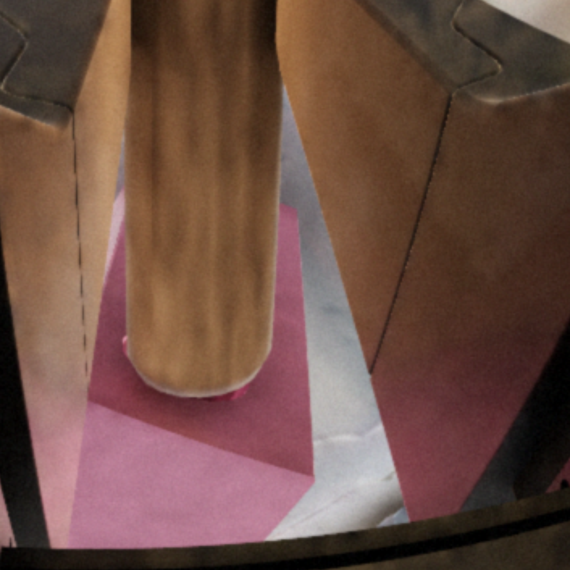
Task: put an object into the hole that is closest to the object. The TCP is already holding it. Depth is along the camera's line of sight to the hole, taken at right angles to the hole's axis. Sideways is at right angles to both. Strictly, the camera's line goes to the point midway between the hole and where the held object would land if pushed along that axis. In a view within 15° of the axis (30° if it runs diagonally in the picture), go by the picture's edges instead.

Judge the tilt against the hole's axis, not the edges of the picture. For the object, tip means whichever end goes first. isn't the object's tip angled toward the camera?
no
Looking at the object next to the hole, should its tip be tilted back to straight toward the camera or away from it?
Its tip should be tilted back toward the camera.
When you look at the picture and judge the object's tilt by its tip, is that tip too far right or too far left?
The tip is too far right.
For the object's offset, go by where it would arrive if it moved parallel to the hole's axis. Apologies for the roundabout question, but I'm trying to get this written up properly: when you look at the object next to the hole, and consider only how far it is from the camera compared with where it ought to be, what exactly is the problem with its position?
It's too close to the camera
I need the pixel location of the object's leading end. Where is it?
(198, 371)
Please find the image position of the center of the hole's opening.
(187, 363)
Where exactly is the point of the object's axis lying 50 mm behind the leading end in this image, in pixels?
(202, 95)
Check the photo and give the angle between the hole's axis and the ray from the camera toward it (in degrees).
53°
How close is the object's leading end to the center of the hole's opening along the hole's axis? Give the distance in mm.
4.7 mm
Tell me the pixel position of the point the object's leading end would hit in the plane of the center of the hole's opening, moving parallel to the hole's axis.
(185, 390)
